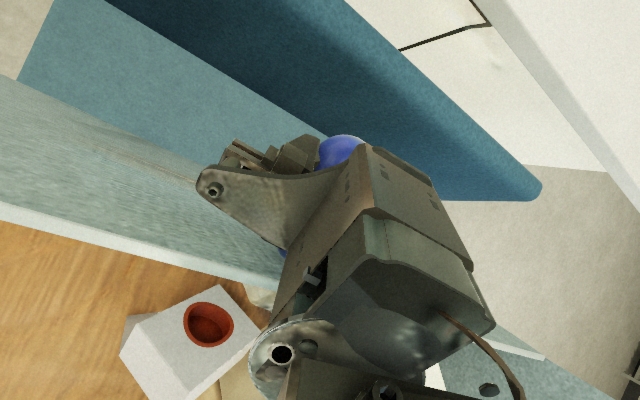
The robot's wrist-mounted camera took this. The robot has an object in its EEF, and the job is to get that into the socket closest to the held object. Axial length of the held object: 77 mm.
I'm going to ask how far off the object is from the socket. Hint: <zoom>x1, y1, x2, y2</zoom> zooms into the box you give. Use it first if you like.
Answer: <zoom>130, 210, 320, 400</zoom>
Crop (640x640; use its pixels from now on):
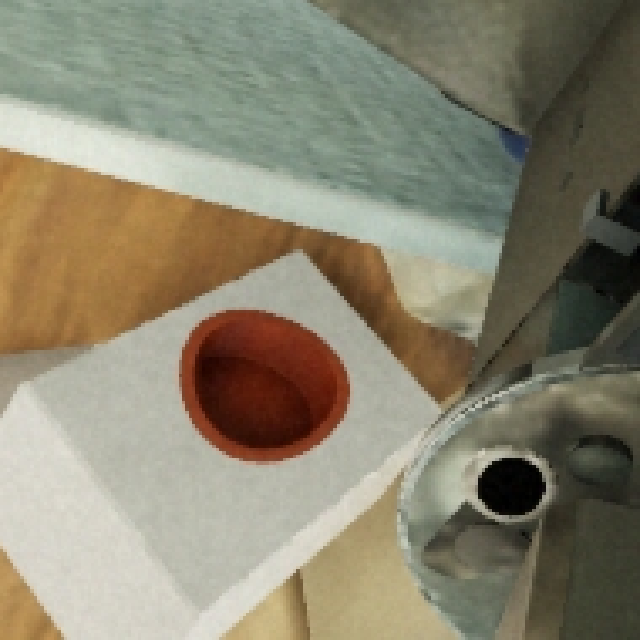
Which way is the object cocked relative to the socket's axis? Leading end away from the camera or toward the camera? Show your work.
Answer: If it were straight, the object would be seen about 57° from end-on
It's seen about 64° from end-on
Its rear end leans 64 - 57 = 7° away from the camera, so its leading end points toward the camera
Answer: Toward
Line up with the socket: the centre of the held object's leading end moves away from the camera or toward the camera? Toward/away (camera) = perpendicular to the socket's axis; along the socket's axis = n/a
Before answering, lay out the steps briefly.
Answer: Leading end at [522, 161], socket at [266, 381]
Gap along the axis ≈ 77.5 mm
Pushed straight in, it lands at [316, 442]
Its miss has a component of 21.7 px toward the camera
Scale that way ≈ 4.45 px/mm
Offset = 21.7 / 4.45 = 4.9 mm
Answer: Away
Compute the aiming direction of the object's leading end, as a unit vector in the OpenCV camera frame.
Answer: [-0.53, 0.82, 0.23]
